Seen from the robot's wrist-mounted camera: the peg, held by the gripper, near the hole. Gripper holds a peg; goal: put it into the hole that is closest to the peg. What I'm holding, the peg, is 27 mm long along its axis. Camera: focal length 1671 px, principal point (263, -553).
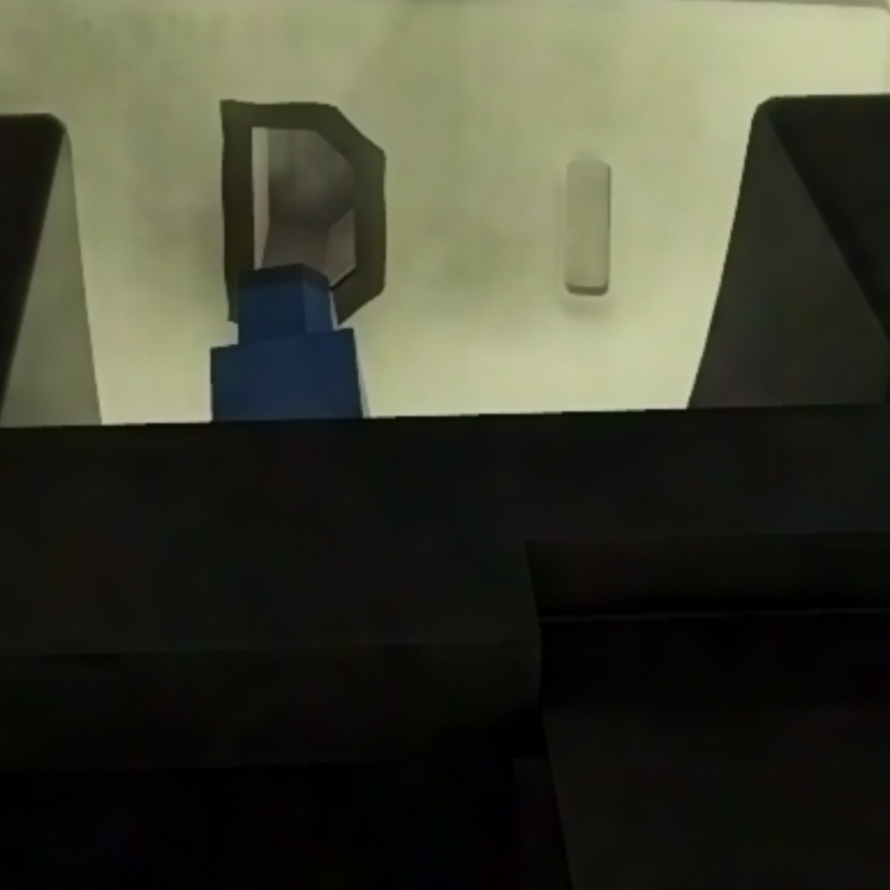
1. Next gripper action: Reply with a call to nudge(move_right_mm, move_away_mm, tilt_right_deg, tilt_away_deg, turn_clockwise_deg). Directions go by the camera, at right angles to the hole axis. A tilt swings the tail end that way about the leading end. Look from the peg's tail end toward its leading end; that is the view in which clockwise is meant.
nudge(-1.1, -5.6, -10, -6, 0)
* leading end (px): (296, 337)
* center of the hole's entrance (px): (303, 217)
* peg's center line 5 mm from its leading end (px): (298, 382)
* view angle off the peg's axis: 45°
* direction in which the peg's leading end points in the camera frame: [-0.03, -0.29, 0.96]
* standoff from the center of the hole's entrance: 9.4 mm
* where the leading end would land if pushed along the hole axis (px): (306, 270)
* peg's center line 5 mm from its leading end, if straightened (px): (289, 376)
